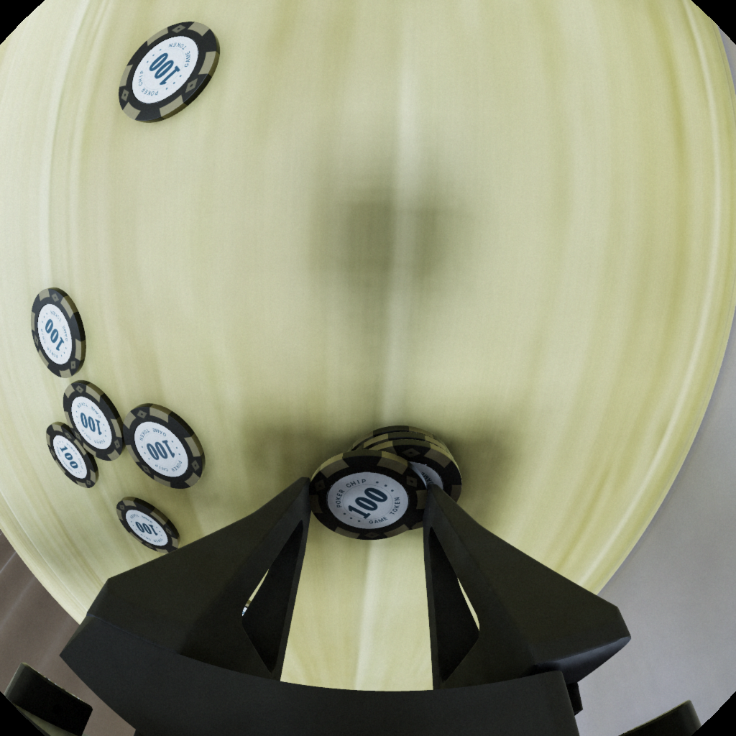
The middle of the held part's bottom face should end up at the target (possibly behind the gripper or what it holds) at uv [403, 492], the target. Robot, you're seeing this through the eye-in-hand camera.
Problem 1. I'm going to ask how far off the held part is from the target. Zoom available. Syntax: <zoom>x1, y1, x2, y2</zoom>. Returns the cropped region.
<zoom>200, 300, 540, 640</zoom>
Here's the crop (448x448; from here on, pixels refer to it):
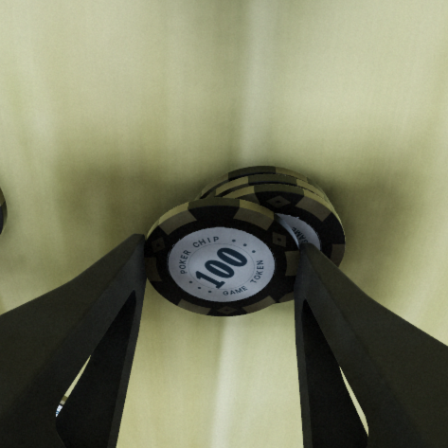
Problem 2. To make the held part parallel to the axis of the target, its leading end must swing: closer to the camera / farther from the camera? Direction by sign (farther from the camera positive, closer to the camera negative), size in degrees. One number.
0
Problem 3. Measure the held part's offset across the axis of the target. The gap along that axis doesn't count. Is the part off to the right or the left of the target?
It's off to the left.
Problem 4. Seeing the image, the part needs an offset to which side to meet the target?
The right
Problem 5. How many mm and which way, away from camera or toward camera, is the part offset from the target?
0.7 mm away from the camera.
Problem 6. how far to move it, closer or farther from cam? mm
closer, 0.7 mm
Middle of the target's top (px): (268, 254)
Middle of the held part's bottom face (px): (221, 259)
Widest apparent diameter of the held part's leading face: 156 px
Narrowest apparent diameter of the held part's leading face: 111 px
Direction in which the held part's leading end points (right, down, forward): [0.03, -0.37, 0.93]
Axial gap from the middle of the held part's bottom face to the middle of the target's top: 0.07 cm
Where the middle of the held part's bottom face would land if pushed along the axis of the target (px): (221, 257)
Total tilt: 0°
